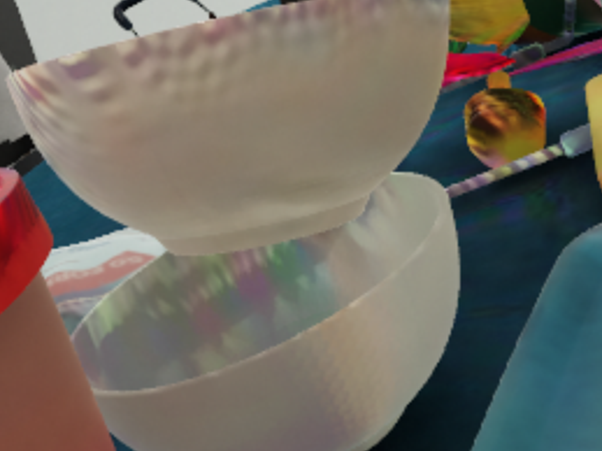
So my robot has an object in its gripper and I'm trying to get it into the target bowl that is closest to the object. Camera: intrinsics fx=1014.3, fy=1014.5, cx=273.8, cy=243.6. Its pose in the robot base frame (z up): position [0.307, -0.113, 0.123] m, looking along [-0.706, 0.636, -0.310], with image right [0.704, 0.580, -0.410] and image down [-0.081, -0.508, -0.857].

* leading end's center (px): (266, 232)
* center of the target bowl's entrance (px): (247, 271)
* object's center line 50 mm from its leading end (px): (225, 57)
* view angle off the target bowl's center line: 71°
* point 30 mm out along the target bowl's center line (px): (202, 180)
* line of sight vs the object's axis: 83°
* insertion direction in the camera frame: [0.41, 0.86, 0.31]
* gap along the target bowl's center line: 9 mm
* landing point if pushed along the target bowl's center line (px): (279, 261)

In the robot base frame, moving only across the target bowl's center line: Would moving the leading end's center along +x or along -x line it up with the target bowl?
-x

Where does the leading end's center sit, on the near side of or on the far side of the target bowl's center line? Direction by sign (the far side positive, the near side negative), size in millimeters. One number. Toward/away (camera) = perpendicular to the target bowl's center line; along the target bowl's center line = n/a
-4

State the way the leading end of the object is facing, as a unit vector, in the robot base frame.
[-0.02, -0.27, -0.96]

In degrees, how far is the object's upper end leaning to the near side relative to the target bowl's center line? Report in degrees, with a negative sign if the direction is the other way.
-10

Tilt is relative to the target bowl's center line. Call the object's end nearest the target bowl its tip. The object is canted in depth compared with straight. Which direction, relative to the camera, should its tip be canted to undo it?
Away from the camera

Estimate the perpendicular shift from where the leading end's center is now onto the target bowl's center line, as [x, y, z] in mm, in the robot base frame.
[-9.6, -4.7, 0.0]

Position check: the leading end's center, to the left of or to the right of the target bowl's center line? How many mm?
right, 10 mm

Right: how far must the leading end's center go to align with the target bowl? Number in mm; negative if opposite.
-10

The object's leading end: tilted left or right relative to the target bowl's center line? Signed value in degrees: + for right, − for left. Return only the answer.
-13

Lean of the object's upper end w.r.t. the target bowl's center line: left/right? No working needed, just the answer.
right
